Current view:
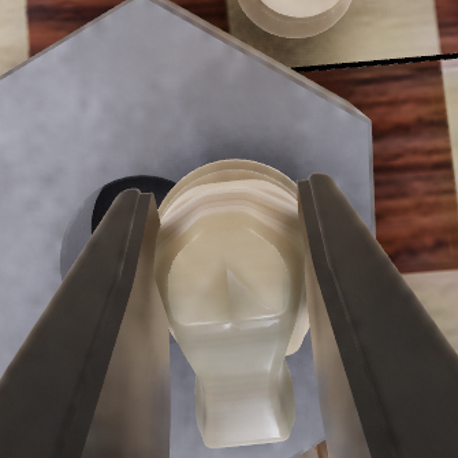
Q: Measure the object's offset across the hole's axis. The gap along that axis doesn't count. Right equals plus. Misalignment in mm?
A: 10.8 mm

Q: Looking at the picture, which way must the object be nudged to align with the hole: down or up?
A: Down
